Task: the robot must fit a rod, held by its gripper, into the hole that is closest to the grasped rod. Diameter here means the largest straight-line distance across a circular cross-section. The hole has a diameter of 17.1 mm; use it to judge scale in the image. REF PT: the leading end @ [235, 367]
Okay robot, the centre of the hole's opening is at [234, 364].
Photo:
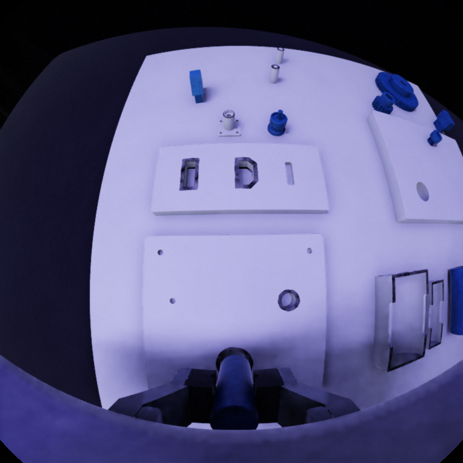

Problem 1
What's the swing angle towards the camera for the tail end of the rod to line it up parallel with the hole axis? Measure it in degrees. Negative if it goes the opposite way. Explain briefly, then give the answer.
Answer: If it were straight, the rod would be seen about 23° from end-on
It's seen about 24° from end-on
Its tail end leans 24 - 23 = 1° away from the camera, so its leading end points towards the camera
Answer: 1
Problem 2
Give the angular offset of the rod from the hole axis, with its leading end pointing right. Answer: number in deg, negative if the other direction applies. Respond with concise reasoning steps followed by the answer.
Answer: Leading end at [235, 367]
30 mm back along its center line: [234, 396]
If it were straight, that would be at [235, 395]
The difference has a component of 0.5 px left
At about 2.55 px/mm, that's 0.5 / 2.55 = 0.2 mm
Its tail end leans asin(0.2 / 30) = 0° that way
Answer: 0
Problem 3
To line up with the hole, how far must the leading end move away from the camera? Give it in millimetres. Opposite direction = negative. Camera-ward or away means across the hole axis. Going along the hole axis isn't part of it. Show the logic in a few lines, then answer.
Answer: Leading end at [235, 367], hole at [234, 364]
Gap along the axis ≈ 13.4 mm
Pushed straight in, it lands at [235, 358]
Its miss has a component of 5.2 px towards the camera
Scale that way ≈ 1.5 px/mm
Offset = 5.2 / 1.5 = 3.5 mm
Answer: 3.5
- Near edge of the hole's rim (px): [234, 350]
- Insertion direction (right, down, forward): [0.02, 0.22, 0.97]
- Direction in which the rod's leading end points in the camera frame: [0.02, 0.21, 0.98]
